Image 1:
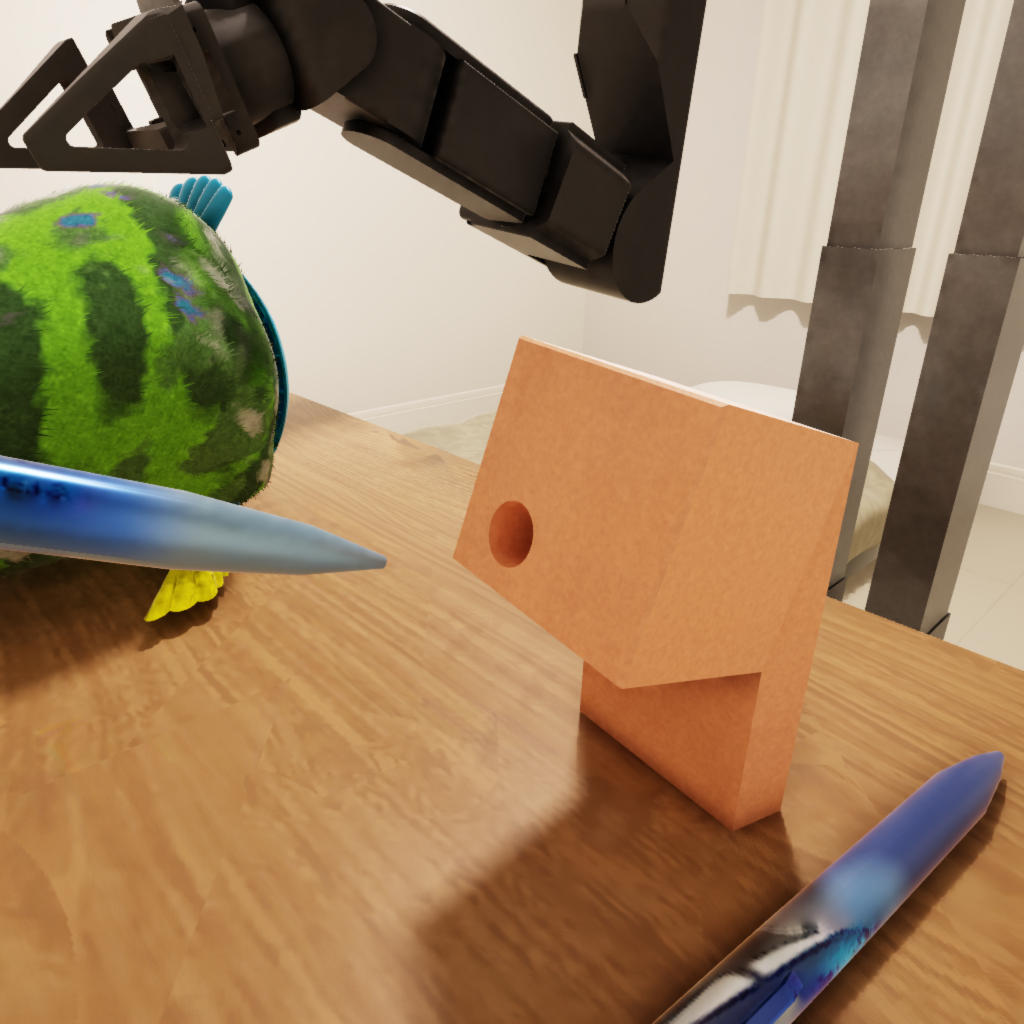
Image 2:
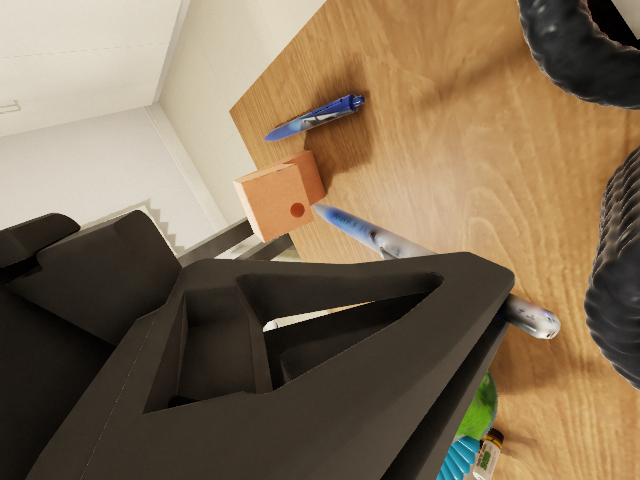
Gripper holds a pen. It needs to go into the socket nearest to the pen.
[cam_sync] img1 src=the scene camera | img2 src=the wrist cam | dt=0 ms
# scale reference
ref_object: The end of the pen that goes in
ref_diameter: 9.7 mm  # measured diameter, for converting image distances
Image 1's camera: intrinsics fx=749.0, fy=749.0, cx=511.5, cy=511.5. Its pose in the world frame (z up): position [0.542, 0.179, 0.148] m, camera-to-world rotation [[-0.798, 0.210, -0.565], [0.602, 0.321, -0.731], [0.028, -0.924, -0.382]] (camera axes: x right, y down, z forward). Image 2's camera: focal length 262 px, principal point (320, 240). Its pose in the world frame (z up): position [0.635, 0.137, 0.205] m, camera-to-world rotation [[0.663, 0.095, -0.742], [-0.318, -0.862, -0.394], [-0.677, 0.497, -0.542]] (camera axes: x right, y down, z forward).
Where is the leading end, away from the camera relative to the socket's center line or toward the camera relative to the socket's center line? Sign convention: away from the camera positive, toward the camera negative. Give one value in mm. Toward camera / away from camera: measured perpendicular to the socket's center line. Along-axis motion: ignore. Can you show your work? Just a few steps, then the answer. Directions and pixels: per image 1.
Image 1: leading end at (382, 562), socket at (510, 534)
Image 2: leading end at (314, 205), socket at (297, 210)
Let g be the gap along the axis, d the offset away from image 1's camera, and s the offset downward in image 1
s ≈ 5.7 mm
In image 1 it looks 18.7 mm out along the axis: 0.76 g + 0.65 d - 0.02 s = 18.7
In image 2 it looks 9.4 mm out along the axis: 0.38 g + 0.82 d + 0.42 s = 9.4
Solving: g = 28.9 mm, d = -4.9 mm
Answer: -4.9
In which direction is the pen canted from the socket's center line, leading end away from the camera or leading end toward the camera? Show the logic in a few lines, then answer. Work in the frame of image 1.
If it were straight, the pen would be seen about 59° from end-on
It's seen about 57° from end-on
Its back end leans 59 - 57 = 2° toward the camera, so its leading end points away from the camera
Answer: Away
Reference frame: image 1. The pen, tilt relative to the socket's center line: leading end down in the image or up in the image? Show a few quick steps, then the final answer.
Leading end at (382, 562)
30 mm back along its center line: (177, 530)
If it were straight, that would be at (172, 554)
The difference has a component of 24.8 px up in the image
At about 8.15 px/mm, that's 24.8 / 8.15 = 3.0 mm
Its back end leans asin(3.0 / 30) = 6° that way, so its leading end points down in the image
Answer: Down
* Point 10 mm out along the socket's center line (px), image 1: (466, 530)
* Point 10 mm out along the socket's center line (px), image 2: (302, 212)
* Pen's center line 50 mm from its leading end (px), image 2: (345, 221)
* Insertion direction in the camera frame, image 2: [-0.43, -0.24, 0.87]
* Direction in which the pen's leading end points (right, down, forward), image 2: [-0.34, -0.29, 0.89]
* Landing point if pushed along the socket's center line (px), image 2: (298, 200)
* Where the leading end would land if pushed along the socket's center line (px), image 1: (526, 567)
